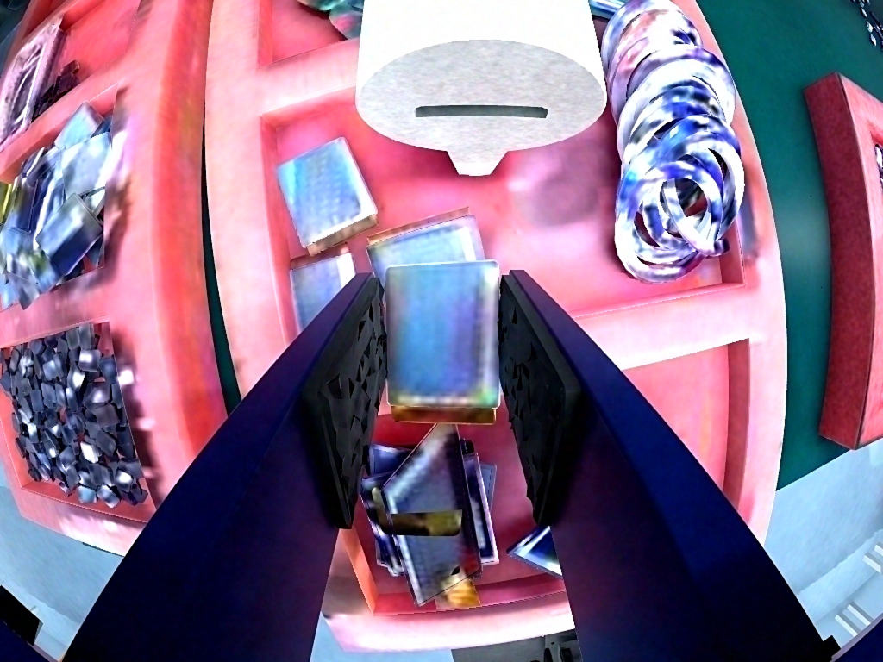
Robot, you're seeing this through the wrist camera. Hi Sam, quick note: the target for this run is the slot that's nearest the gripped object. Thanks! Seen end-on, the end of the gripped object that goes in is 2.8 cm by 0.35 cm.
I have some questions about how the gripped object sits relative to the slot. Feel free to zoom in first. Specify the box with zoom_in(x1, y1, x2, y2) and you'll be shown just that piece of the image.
zoom_in(220, 20, 700, 500)
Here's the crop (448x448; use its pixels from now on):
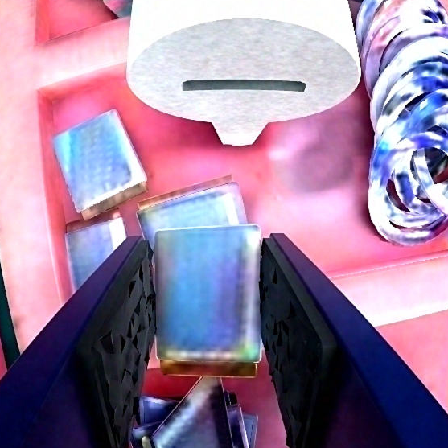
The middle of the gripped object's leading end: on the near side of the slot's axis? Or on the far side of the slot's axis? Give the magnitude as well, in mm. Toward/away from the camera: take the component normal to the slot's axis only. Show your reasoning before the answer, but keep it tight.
Leading end at [207, 224], slot at [244, 84]
Gap along the axis ≈ 33.4 mm
Pushed straight in, it lands at [206, 104]
Its miss has a component of 19.0 px to the far side
Scale that way ≈ 1.63 px/mm
Offset = 19.0 / 1.63 = 11.7 mm
Final answer: far side, 11.7 mm
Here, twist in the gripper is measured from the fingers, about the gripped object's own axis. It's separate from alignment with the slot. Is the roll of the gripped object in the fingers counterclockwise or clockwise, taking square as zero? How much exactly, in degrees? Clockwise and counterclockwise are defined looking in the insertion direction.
counterclockwise, 2°
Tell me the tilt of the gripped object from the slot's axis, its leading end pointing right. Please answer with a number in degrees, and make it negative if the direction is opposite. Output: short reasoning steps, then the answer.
Leading end at [207, 224]
30 mm back along its center line: [209, 339]
If it were straight, that would be at [208, 339]
The difference has a component of 0.6 px right
At about 3.8 px/mm, that's 0.6 / 3.8 = 0.2 mm
Its rear end leans asin(0.2 / 30) = 0° that way
Final answer: 0
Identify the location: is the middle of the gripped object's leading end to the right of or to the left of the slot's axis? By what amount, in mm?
left, 9.6 mm
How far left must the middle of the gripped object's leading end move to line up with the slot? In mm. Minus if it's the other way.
-9.6
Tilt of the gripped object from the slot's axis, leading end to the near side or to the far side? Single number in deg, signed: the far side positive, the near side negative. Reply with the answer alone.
0
